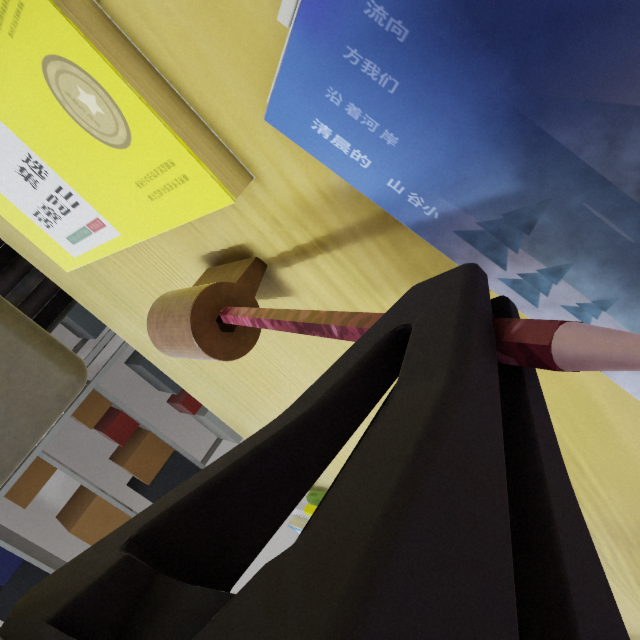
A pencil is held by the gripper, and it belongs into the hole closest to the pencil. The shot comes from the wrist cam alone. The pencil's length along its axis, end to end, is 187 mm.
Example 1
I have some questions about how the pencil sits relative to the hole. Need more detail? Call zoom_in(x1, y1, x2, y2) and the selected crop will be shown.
zoom_in(190, 280, 290, 380)
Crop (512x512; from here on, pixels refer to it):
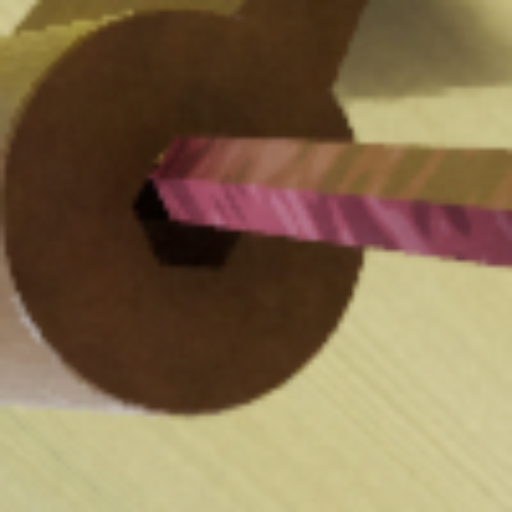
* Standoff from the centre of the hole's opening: 3.1 mm
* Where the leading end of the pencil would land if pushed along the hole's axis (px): (180, 180)
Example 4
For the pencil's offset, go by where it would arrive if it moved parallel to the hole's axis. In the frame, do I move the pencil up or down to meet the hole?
down
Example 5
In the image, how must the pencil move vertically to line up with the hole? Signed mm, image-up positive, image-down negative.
-2.4 mm
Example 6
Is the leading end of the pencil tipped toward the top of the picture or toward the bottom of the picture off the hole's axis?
Up
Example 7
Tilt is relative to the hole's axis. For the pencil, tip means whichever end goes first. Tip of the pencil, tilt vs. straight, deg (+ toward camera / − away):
-12°
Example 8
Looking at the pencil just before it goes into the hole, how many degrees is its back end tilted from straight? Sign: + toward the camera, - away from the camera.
+12°
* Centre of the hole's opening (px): (192, 211)
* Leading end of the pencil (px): (198, 178)
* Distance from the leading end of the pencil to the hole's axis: 2.5 mm
